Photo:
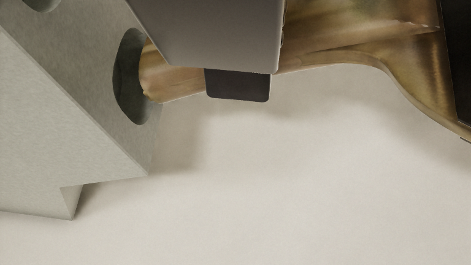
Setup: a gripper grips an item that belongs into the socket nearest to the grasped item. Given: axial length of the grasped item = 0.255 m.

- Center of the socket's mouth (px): (137, 75)
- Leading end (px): (155, 64)
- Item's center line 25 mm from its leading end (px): (212, 52)
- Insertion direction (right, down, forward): [-0.93, 0.15, 0.34]
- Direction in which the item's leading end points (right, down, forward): [-0.91, 0.12, 0.41]
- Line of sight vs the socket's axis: 60.1°
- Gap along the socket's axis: 3.2 mm
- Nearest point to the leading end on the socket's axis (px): (145, 73)
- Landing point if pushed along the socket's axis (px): (148, 66)
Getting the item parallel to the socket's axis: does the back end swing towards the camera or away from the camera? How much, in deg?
4.1° away
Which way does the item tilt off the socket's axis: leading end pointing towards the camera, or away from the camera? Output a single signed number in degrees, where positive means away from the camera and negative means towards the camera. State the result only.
4.1
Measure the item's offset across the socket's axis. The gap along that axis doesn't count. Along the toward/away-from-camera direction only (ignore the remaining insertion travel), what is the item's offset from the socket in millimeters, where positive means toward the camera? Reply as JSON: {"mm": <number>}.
{"mm": -9.6}
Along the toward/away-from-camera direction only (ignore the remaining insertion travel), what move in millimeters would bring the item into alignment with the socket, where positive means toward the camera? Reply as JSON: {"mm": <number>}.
{"mm": 9.6}
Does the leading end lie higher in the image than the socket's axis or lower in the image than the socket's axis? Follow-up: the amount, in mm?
2.5 mm higher
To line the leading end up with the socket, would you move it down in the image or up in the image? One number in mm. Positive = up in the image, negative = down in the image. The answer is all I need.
-2.5
